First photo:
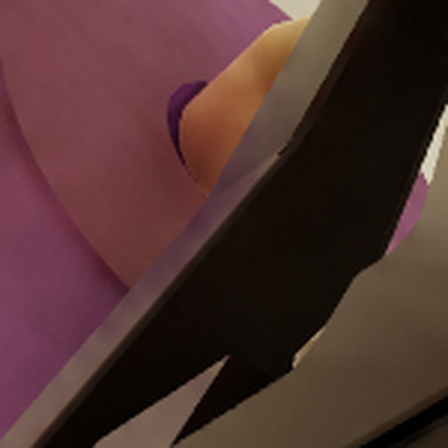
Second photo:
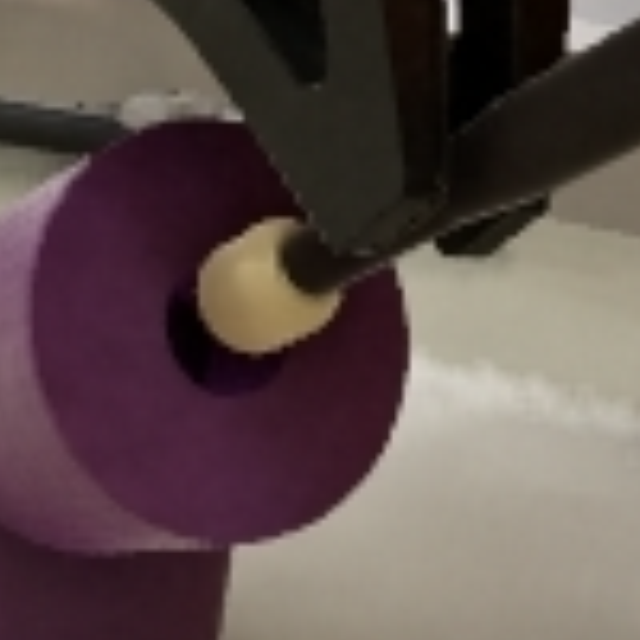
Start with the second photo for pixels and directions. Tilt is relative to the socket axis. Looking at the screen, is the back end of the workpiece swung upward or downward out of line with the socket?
upward
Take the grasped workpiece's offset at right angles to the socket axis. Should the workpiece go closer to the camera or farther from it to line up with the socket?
Closer
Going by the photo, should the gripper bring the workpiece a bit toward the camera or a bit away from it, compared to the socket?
A bit toward the camera, 2.3 mm.
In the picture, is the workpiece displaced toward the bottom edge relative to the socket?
No
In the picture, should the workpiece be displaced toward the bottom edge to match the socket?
Yes
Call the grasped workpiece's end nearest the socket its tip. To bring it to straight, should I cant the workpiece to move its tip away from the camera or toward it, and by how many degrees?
Tip away from the camera, 4°
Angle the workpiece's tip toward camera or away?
away
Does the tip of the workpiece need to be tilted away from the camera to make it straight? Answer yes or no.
yes
